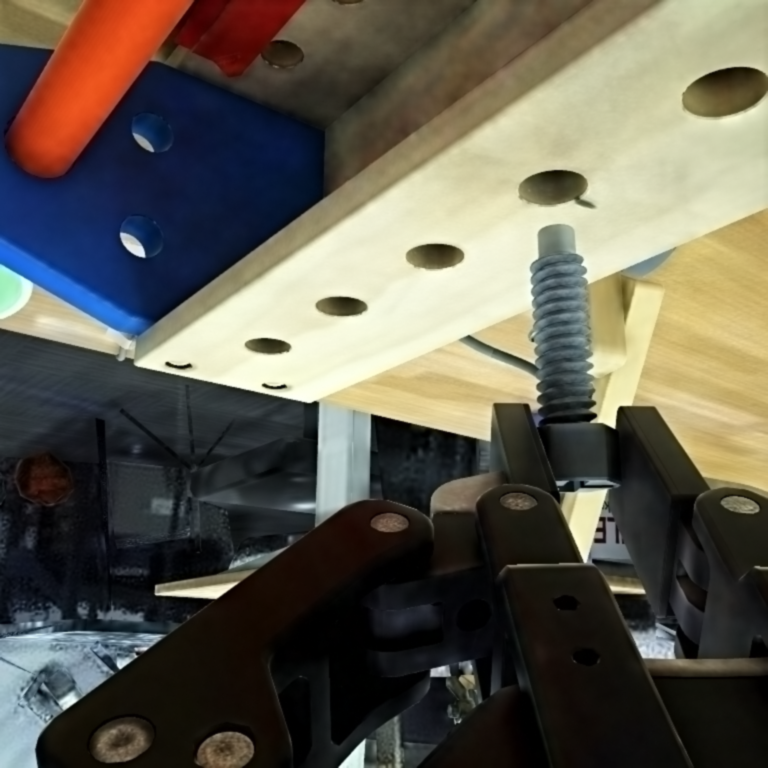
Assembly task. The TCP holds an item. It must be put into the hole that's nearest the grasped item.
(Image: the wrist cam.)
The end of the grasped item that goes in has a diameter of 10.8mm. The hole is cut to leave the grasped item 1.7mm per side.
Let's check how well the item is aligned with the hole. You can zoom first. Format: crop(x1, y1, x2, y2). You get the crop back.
crop(300, 140, 660, 500)
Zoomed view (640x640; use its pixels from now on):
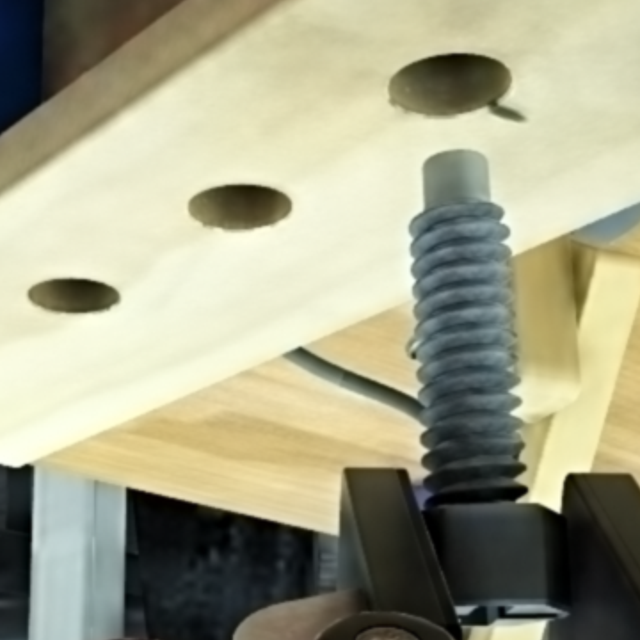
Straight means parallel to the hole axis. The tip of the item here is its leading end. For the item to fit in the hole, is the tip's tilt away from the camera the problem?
No
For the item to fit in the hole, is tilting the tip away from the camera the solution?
Yes
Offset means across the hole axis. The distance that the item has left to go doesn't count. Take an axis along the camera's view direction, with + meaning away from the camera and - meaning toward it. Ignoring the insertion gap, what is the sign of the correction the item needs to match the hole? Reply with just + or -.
+
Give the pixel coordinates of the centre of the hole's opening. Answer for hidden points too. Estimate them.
(449, 87)
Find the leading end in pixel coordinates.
(454, 160)
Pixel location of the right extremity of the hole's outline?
(512, 81)
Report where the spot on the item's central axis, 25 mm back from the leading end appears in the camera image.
(468, 374)
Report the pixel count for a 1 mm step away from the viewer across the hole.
4.3
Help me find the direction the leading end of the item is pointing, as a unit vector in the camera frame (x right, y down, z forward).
[-0.01, -0.97, 0.25]
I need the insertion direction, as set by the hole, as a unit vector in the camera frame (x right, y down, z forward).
[0.01, -0.95, 0.31]
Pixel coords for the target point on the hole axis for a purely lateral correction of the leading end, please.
(455, 184)
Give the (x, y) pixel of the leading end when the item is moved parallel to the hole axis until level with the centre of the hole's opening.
(448, 60)
